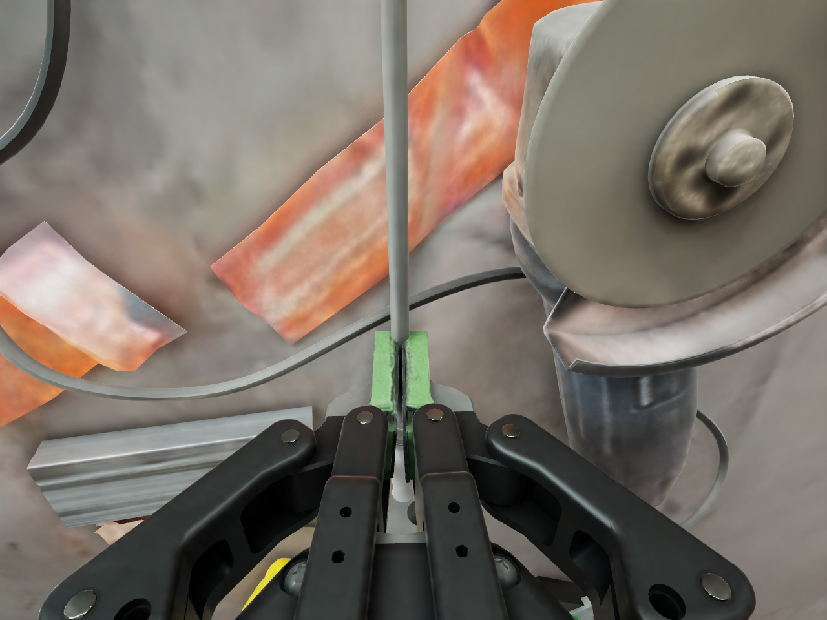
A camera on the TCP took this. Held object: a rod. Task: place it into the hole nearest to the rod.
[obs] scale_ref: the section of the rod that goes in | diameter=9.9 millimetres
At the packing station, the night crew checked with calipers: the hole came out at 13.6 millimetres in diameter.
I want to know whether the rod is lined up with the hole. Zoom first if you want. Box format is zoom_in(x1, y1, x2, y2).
zoom_in(300, 440, 440, 580)
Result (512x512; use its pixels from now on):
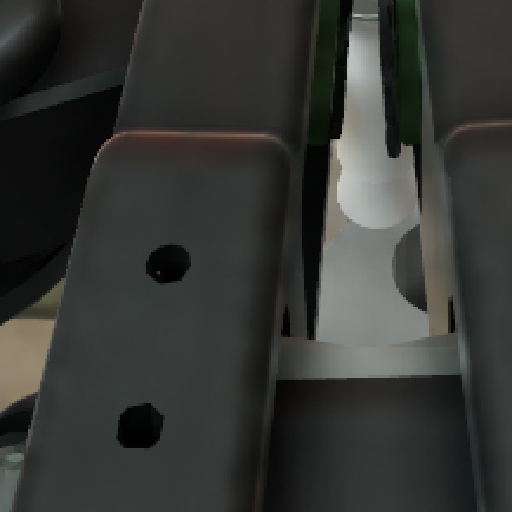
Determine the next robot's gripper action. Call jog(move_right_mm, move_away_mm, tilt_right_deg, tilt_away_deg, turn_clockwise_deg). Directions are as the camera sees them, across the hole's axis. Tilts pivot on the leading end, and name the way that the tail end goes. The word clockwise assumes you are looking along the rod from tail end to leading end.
jog(8.3, 2.3, 0, 0, 0)
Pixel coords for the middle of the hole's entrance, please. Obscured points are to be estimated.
(445, 265)
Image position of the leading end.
(378, 201)
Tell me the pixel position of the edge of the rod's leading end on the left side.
(339, 201)
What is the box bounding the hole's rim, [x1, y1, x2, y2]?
[392, 218, 498, 315]
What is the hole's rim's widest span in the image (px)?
107 px
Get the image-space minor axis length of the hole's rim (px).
97 px
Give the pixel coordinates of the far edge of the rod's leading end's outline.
(379, 167)
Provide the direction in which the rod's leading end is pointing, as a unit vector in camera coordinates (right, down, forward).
[0.00, 0.85, 0.53]
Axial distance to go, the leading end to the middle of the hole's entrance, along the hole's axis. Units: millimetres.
16.3 mm
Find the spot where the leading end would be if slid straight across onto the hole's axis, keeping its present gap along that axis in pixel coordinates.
(446, 184)
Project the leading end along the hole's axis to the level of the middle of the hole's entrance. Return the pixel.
(379, 282)
